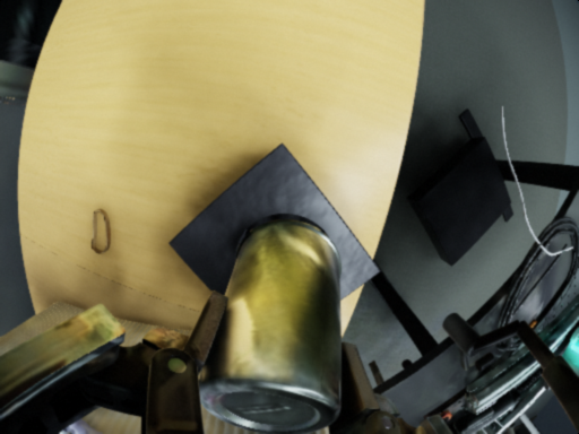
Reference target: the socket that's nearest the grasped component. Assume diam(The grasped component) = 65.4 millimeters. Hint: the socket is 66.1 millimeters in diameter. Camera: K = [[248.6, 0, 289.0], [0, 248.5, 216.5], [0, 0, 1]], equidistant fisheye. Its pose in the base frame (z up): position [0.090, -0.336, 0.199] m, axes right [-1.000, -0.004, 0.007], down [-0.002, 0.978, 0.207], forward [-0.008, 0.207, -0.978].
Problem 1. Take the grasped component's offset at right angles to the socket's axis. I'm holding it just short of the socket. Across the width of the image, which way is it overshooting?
To the right.

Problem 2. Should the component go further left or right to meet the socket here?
left

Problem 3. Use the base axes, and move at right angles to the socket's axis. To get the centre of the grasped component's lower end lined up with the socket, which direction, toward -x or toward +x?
+x

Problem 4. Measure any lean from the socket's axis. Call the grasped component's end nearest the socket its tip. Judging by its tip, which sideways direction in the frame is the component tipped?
Right

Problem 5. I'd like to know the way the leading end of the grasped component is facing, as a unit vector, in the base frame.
[-0.08, -0.18, -0.98]

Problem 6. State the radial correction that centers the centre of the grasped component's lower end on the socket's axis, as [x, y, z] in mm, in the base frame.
[1.5, 0.3, 0.0]

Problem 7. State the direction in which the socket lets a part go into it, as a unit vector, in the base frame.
[0.00, 0.00, -1.00]

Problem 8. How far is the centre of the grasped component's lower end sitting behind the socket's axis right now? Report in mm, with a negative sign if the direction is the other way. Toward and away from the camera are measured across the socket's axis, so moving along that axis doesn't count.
-0.3

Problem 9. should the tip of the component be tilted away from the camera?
yes

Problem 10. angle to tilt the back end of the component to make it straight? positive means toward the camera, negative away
+10°

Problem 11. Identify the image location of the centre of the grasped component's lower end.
(288, 268)

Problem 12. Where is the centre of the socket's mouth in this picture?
(285, 263)

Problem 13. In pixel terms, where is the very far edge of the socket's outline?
(285, 307)

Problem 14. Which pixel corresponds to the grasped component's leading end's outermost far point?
(288, 307)

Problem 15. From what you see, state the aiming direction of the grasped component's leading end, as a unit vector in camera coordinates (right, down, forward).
[0.07, -0.38, 0.92]

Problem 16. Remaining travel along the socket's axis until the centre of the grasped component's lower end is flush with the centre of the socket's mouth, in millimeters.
8.0 mm

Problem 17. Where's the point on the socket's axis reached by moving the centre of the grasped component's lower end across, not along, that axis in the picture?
(285, 268)

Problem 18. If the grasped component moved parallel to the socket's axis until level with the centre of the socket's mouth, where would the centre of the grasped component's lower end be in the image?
(288, 263)

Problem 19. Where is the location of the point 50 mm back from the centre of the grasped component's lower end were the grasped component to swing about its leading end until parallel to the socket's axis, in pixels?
(288, 315)
